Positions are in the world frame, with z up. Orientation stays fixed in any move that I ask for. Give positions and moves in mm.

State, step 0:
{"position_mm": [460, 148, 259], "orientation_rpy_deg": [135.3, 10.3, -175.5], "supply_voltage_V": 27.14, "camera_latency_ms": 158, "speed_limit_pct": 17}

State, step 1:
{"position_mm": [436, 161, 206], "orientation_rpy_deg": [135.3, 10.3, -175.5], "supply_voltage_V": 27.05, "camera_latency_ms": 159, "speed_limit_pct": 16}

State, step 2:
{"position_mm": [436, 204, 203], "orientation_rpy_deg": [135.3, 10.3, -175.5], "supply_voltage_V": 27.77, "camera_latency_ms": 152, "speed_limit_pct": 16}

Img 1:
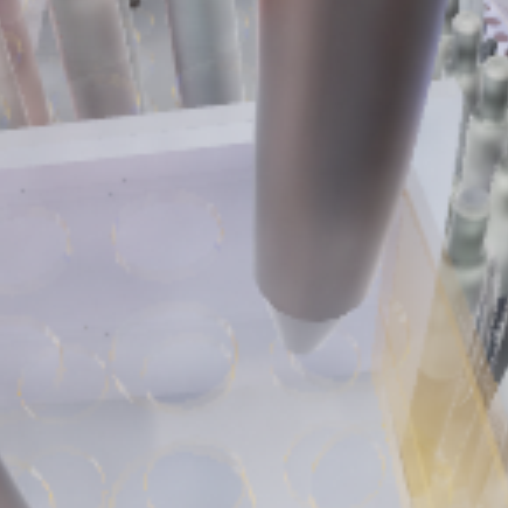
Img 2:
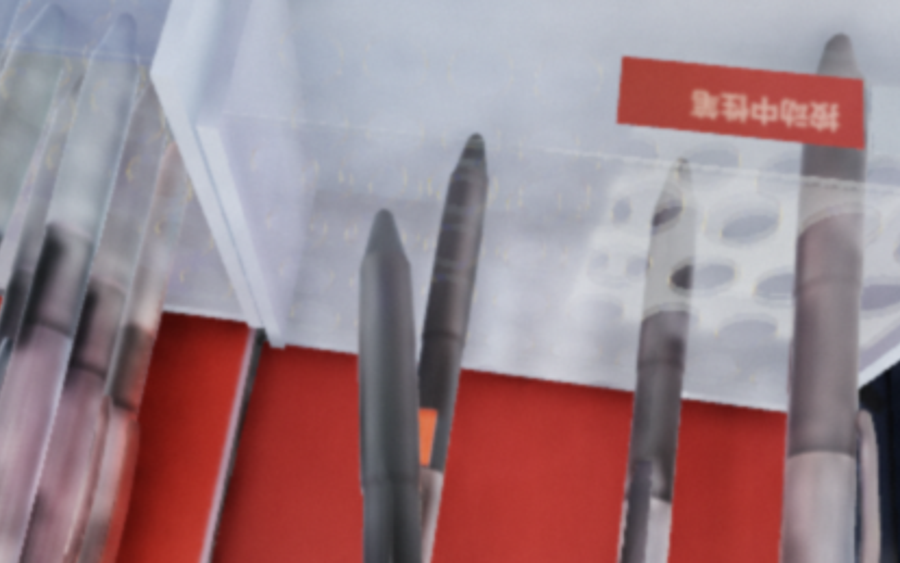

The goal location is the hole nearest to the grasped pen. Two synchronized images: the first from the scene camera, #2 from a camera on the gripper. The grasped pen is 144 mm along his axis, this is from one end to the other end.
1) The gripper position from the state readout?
[436, 204, 203]
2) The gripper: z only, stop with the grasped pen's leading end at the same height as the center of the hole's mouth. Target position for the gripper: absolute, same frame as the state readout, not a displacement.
[436, 204, 201]
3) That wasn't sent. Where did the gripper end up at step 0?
[460, 148, 259]
